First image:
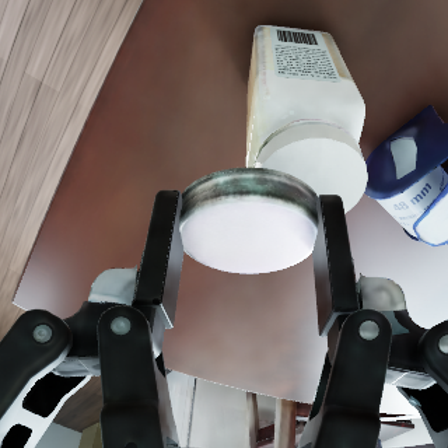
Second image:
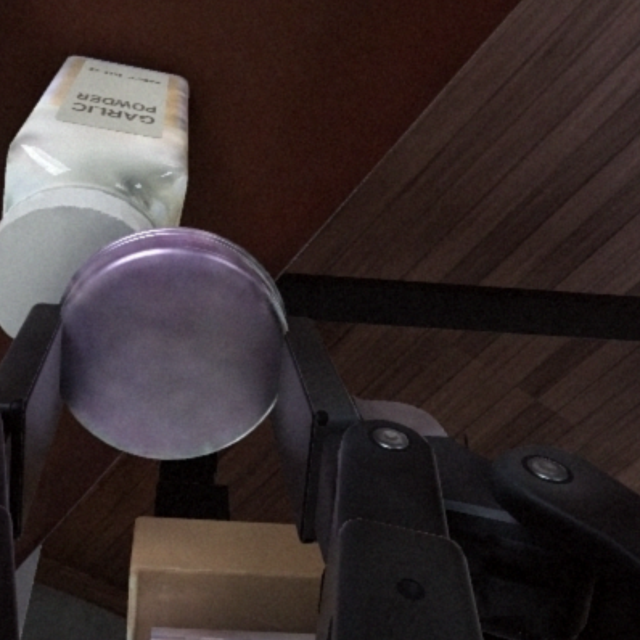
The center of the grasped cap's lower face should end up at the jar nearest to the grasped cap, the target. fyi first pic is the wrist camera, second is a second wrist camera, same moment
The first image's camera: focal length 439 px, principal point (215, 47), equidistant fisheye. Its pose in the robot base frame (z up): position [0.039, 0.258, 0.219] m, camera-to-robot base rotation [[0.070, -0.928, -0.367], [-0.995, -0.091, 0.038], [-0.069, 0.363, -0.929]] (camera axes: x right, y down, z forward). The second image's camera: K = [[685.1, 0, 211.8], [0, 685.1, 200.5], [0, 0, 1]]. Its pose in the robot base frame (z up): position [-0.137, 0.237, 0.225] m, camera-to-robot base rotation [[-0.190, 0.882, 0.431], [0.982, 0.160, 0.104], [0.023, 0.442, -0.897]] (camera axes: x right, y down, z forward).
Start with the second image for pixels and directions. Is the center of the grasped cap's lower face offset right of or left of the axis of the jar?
right

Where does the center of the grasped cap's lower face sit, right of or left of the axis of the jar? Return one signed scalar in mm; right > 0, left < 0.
21.0

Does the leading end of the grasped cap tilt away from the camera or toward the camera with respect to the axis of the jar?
away
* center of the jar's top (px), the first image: (311, 185)
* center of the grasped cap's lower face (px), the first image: (249, 213)
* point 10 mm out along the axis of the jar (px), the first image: (315, 204)
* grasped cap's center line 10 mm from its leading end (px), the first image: (248, 239)
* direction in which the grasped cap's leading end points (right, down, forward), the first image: [0.08, -0.53, 0.84]
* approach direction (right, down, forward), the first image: [0.07, -0.36, 0.93]
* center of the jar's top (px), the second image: (73, 287)
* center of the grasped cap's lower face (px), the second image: (172, 333)
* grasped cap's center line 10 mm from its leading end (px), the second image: (172, 358)
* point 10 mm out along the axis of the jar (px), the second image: (65, 316)
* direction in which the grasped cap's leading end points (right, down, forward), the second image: [-0.05, -0.26, 0.96]
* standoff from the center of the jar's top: 13.5 mm
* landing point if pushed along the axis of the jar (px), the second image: (174, 294)
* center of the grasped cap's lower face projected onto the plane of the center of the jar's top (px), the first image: (249, 186)
